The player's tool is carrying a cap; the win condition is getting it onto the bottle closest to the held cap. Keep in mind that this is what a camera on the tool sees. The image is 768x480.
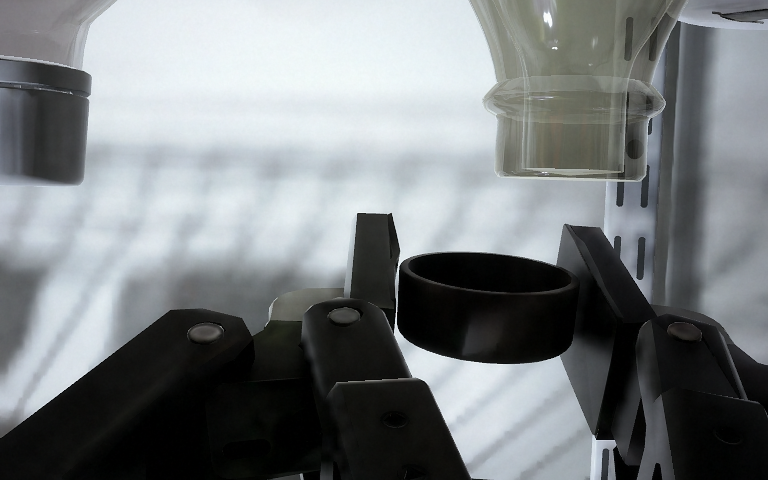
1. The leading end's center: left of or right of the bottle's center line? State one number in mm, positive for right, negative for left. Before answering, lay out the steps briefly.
Leading end at (489, 270), bottle at (568, 179)
Gap along the axis ≈ 15.8 mm
Pushed straight on, it lands at (493, 176)
Its miss has a component of 74.9 px left
Scale that way ≈ 6.1 px/mm
Offset = 74.9 / 6.1 = 12.3 mm
Answer: -12.3

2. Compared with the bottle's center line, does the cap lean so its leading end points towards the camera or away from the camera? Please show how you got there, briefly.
Leading end at (489, 270)
10 mm back along its center line: (483, 327)
If it were straight, that would be at (486, 329)
The difference has a component of 1.3 px away from the camera
At about 0.91 px/mm, that's 1.3 / 0.91 = 1.4 mm
Its tail end leans asin(1.4 / 10) = 8° that way, so its leading end points towards the camera
Answer: Towards

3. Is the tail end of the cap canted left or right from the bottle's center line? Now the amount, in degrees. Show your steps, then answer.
Leading end at (489, 270)
10 mm back along its center line: (483, 327)
If it were straight, that would be at (486, 329)
The difference has a component of 2.9 px left
At about 5.93 px/mm, that's 2.9 / 5.93 = 0.5 mm
Its tail end leans asin(0.5 / 10) = 3° that way, so its leading end points right
Answer: 3° left
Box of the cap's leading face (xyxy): [399, 250, 579, 295]
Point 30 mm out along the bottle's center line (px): (559, 359)
